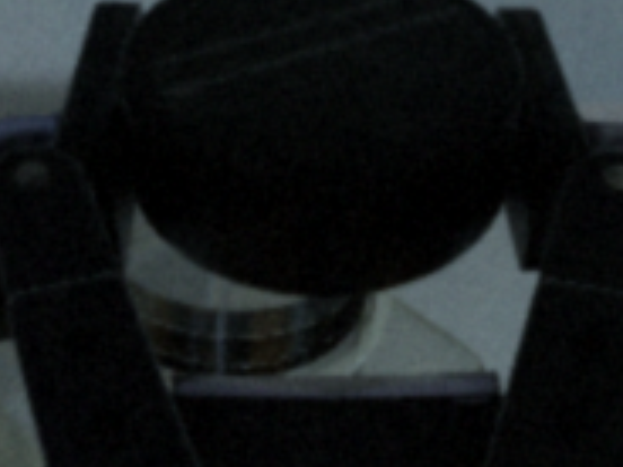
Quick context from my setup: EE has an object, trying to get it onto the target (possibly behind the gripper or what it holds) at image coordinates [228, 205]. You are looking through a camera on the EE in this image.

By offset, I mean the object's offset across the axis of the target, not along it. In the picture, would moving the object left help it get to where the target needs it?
Yes
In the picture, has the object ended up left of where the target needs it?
No
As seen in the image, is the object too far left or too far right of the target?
Too far right
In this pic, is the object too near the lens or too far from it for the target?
Too near
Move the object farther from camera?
Yes
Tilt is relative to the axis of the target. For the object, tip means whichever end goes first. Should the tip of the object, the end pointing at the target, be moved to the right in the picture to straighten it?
No
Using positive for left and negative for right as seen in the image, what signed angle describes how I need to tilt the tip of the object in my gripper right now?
4.8°
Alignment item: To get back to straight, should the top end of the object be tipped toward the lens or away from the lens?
The top end should be tipped 3.0° away from the lens.
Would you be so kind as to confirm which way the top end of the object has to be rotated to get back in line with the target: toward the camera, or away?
Away
